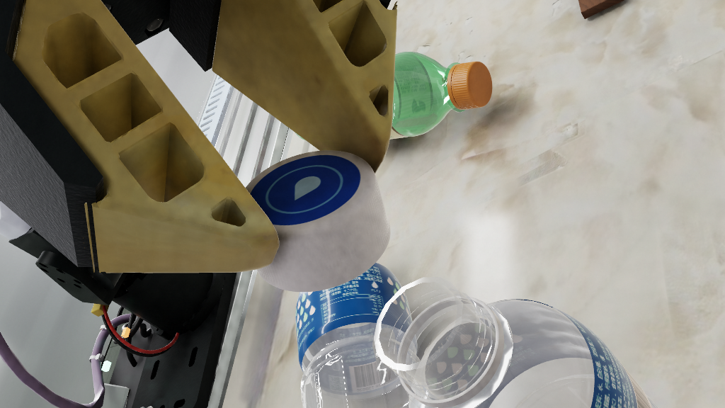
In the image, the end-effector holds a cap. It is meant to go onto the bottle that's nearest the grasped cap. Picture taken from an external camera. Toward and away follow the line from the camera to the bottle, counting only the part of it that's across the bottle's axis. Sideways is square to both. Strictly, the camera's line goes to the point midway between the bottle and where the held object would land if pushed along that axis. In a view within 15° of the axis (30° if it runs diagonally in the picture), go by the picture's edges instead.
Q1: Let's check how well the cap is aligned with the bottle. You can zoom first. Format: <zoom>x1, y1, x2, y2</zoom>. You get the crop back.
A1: <zoom>200, 58, 550, 408</zoom>
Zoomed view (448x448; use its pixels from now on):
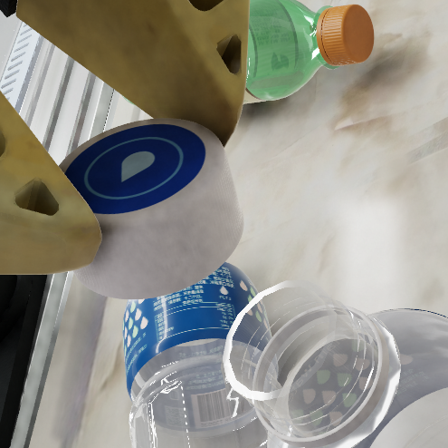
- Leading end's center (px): (156,237)
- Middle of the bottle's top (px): (277,337)
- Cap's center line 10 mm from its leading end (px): (141,191)
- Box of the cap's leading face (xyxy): [71, 182, 244, 300]
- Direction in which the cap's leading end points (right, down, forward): [0.22, 0.79, 0.58]
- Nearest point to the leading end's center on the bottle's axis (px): (163,237)
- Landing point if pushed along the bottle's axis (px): (271,336)
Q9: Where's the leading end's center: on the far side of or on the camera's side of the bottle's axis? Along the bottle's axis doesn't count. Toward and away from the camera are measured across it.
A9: Far side
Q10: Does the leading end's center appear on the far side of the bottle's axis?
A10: Yes
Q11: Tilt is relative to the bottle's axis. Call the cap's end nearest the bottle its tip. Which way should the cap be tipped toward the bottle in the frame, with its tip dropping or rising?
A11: rising
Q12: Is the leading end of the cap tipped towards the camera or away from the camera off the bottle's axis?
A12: Away
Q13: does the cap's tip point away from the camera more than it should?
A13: yes
